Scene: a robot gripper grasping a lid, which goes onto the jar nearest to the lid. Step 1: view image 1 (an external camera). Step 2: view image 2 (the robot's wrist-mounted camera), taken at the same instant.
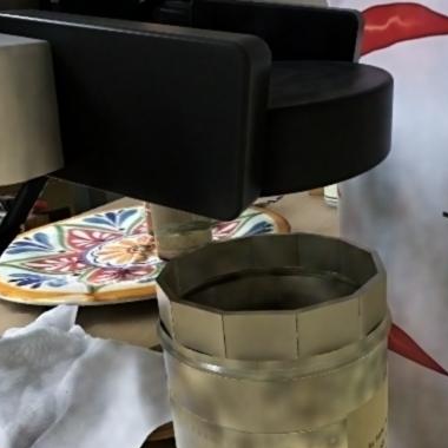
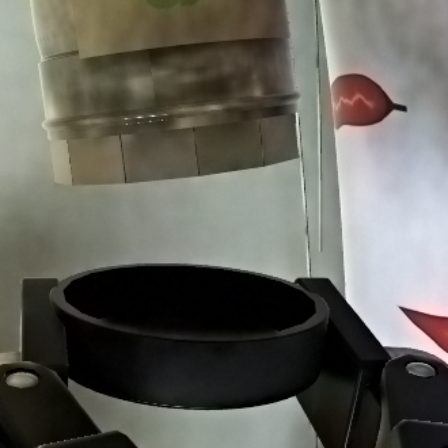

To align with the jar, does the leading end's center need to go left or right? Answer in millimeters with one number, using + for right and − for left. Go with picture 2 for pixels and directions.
+0.4
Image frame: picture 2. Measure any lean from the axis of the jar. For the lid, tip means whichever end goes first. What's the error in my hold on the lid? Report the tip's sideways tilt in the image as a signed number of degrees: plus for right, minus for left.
9.1°
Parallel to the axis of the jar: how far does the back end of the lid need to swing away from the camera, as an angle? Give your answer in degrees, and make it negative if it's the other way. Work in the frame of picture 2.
-2.6
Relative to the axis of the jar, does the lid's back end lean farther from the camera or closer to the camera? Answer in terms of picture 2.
farther
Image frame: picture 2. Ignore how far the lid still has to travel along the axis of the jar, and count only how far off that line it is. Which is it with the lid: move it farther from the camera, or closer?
Move it farther from the camera, 2.4 mm.
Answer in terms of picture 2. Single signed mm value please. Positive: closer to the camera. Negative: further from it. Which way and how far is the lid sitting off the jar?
2.4
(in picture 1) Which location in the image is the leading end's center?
(247, 147)
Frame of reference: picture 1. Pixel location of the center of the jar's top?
(268, 265)
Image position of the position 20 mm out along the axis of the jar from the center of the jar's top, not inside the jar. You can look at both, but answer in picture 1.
(261, 163)
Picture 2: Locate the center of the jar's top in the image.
(178, 166)
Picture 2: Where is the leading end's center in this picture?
(190, 296)
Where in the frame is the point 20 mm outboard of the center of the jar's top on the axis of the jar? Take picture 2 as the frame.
(190, 276)
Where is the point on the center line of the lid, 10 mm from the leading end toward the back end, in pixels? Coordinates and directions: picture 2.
(186, 349)
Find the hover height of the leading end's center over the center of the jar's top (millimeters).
23.1 mm
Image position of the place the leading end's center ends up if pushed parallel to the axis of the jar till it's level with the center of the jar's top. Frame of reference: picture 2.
(176, 168)
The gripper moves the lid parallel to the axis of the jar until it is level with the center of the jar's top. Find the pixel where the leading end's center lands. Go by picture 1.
(256, 265)
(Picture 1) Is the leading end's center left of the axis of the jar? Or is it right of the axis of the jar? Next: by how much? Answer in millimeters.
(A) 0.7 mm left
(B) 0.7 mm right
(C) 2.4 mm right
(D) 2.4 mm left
D
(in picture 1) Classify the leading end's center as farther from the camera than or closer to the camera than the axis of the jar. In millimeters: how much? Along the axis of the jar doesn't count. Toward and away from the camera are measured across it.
farther, 0.2 mm
